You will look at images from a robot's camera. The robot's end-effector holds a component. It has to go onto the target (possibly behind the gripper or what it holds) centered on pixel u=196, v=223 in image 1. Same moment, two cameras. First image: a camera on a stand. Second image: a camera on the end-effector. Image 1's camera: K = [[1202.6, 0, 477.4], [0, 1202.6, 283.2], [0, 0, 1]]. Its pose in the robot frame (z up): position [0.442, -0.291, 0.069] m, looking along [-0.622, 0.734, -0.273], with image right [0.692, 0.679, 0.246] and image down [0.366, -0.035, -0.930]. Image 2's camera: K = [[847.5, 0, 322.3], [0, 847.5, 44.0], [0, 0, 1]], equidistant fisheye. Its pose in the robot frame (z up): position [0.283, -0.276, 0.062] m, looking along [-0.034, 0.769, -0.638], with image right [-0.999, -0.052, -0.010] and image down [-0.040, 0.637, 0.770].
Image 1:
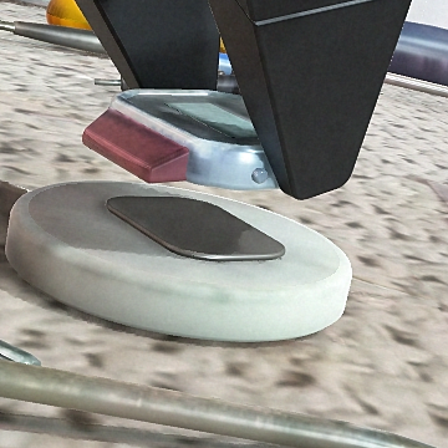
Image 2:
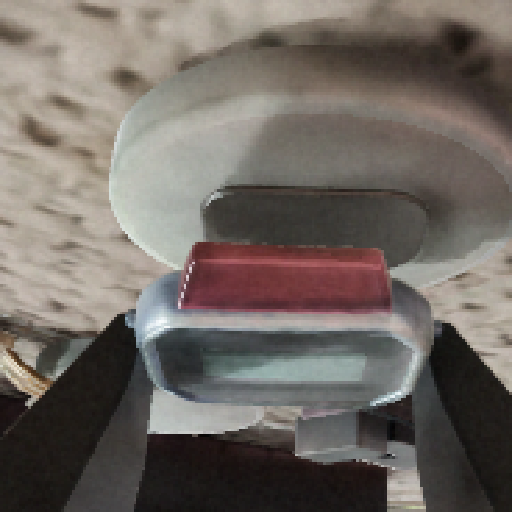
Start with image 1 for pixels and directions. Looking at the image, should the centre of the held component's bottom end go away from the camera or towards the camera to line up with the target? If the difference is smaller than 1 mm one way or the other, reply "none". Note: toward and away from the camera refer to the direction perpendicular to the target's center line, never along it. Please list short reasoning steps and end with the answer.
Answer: Image 1: leading end at (218, 160), target at (196, 223)
Image 2: leading end at (284, 318), target at (314, 235)
Let g be the gap along the axis, d the offset away from image 1's camera, and s the offset to the right in image 1
s ≈ 1.5 mm
In image 1 it looks 10.9 mm out along the axis: 0.96 g + 0.28 d = 10.9
In image 2 it looks -3.5 mm across the axis (right is positive): 0.79 d - 0.61 s = -3.5
Solving: g = 12.3 mm, d = -3.3 mm
So: away
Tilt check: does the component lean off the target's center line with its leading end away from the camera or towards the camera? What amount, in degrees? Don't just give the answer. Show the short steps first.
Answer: Leading end at (218, 160)
10 mm back along its center line: (225, 100)
If it were straight, that would be at (229, 101)
The difference has a component of 0.5 px towards the camera
At about 1.1 px/mm, that's 0.5 / 1.1 = 0.5 mm
Its rear end leans asin(0.5 / 10) = 3° that way, so its leading end points away from the camera
So: away, 3°
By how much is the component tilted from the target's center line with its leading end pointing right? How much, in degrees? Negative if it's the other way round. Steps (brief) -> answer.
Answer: Leading end at (218, 160)
10 mm back along its center line: (225, 100)
If it were straight, that would be at (229, 101)
The difference has a component of 3.9 px left
At about 6.36 px/mm, that's 3.9 / 6.36 = 0.6 mm
Its rear end leans asin(0.6 / 10) = 3° that way, so its leading end points right
So: 3
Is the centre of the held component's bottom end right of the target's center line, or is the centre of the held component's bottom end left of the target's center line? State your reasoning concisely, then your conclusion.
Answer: Leading end at (218, 160), target at (196, 223)
Gap along the axis ≈ 12.3 mm
Pushed straight on, it lands at (204, 230)
Its miss has a component of 9.4 px right
Scale that way ≈ 6.12 px/mm
Offset = 9.4 / 6.12 = 1.5 mm
So: right
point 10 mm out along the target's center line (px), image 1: (207, 167)
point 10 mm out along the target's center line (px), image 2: (313, 304)
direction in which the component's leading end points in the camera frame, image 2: [0.00, -0.72, 0.69]
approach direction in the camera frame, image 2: [0.01, -0.77, 0.64]
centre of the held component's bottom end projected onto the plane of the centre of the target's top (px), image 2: (287, 232)
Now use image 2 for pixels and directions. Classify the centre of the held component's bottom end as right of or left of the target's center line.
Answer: left
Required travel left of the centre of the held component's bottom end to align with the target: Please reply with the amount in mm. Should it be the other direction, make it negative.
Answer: -3.5
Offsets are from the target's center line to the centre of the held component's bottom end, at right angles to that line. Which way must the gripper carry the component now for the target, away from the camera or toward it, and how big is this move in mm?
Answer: Away from the camera, 0.7 mm.
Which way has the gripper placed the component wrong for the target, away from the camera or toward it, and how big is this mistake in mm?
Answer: Toward the camera, 0.7 mm.
